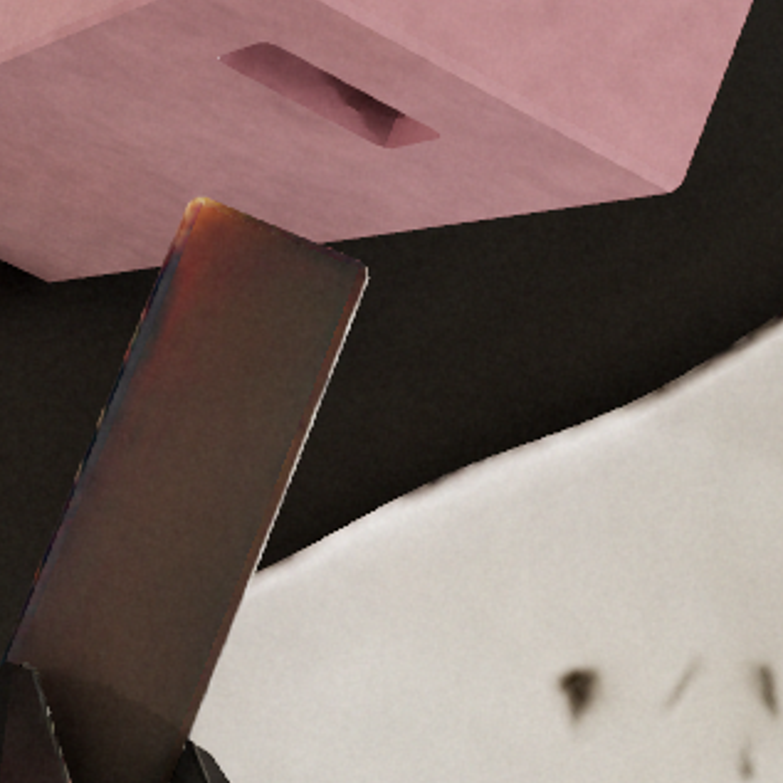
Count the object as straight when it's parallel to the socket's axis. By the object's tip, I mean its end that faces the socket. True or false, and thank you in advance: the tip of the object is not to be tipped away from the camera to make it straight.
True
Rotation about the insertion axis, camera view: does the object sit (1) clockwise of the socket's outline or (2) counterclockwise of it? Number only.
2
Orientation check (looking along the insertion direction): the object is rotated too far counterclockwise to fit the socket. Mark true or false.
True
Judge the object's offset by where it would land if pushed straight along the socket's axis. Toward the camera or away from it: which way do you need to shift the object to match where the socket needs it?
Toward
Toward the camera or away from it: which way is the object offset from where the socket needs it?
Away
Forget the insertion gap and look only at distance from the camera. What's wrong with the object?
Too far from the camera.
